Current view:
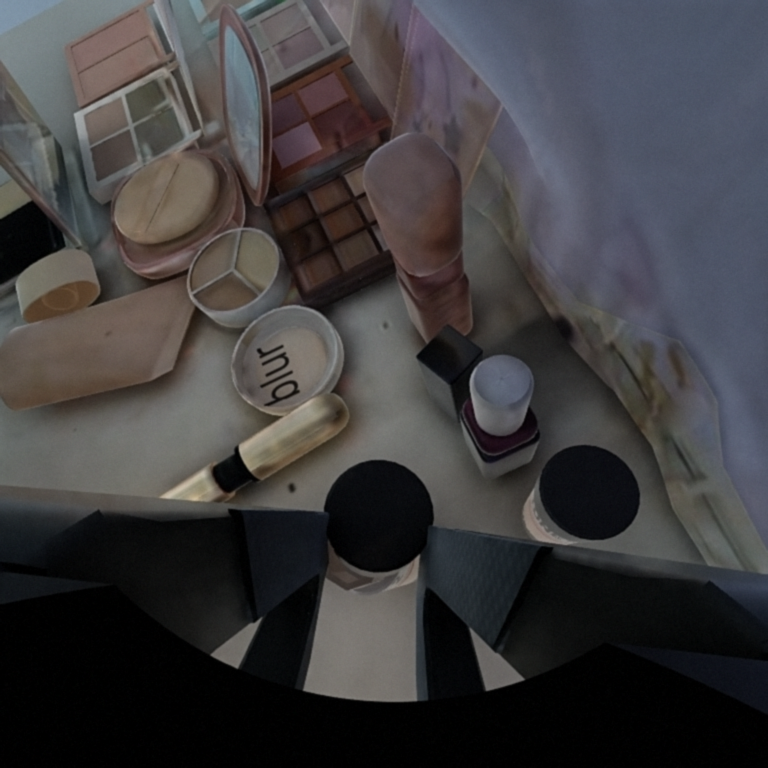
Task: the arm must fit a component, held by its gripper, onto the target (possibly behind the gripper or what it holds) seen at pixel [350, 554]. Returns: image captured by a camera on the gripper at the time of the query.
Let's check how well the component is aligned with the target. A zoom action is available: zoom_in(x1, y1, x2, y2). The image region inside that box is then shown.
zoom_in(270, 400, 490, 620)
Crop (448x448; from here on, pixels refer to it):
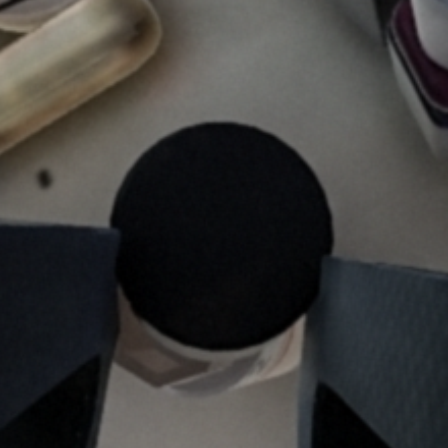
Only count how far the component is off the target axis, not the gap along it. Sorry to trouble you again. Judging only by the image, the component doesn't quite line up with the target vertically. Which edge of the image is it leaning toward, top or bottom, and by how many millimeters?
Top, 5.3 mm
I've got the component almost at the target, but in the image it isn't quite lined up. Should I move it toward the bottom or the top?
bottom
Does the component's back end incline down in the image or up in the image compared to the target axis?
up
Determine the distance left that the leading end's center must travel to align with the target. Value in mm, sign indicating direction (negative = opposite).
+8.3
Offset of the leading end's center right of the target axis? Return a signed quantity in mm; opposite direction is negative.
+8.3
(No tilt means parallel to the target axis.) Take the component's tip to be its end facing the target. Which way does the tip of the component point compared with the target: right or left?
Left
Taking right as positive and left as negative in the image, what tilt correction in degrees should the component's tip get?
15°
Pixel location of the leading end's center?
(216, 257)
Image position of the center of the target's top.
(164, 314)
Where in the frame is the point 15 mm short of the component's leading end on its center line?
(221, 231)
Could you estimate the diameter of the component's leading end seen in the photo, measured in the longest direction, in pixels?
200 px
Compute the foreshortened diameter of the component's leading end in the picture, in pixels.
192 px
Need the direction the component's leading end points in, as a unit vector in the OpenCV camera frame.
[-0.04, 0.43, 0.90]
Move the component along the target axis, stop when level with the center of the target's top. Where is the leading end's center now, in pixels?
(236, 263)
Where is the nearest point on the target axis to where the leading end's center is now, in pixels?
(137, 313)
